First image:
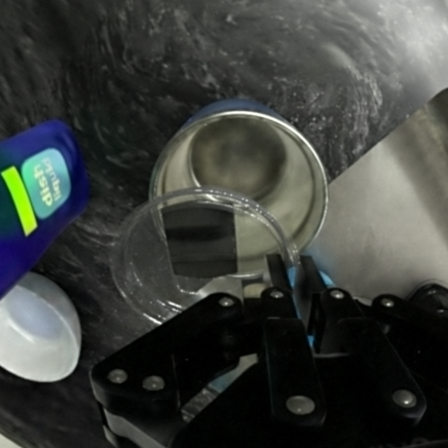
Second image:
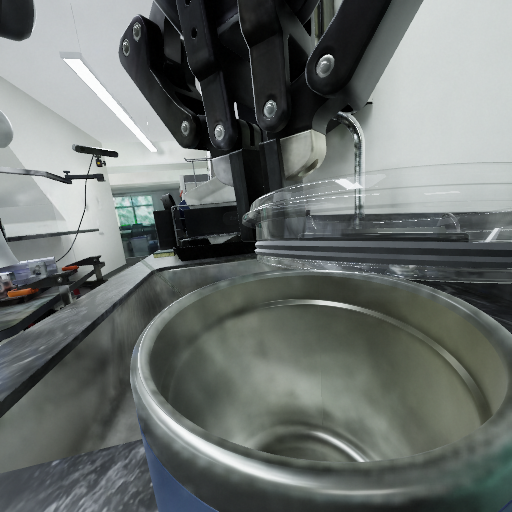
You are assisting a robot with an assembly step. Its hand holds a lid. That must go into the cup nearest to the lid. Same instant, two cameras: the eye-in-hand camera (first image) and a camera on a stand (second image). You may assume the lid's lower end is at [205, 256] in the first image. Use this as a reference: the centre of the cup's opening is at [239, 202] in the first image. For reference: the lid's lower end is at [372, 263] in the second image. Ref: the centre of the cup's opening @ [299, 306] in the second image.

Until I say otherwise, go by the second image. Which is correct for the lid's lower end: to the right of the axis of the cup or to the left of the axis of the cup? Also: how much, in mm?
Right, 22.2 mm
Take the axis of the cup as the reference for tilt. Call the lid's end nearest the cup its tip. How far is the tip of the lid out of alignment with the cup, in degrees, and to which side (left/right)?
3 degrees, left
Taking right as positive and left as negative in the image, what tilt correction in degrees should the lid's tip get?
3°
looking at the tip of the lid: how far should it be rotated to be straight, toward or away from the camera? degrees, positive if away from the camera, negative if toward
+10°
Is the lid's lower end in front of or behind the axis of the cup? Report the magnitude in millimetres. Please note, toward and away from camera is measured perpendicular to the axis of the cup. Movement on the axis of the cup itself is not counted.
Behind, 21.5 mm
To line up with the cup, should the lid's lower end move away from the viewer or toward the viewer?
Toward
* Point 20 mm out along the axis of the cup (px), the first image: [241, 217]
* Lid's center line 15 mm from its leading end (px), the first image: [203, 276]
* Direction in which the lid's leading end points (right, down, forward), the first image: [0.03, -0.62, 0.79]
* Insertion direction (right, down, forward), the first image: [0.01, -0.47, 0.88]
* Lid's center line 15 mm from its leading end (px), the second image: [374, 220]
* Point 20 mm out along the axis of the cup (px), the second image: [295, 239]
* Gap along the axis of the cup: 7.5 mm
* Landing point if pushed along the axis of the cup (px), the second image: [372, 284]
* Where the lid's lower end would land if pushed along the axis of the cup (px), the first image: [206, 249]
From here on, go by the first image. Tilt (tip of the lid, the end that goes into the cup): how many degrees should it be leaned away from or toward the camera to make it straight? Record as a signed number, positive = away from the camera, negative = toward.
10°
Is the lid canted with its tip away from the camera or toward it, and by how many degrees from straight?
Tip toward the camera, 10°
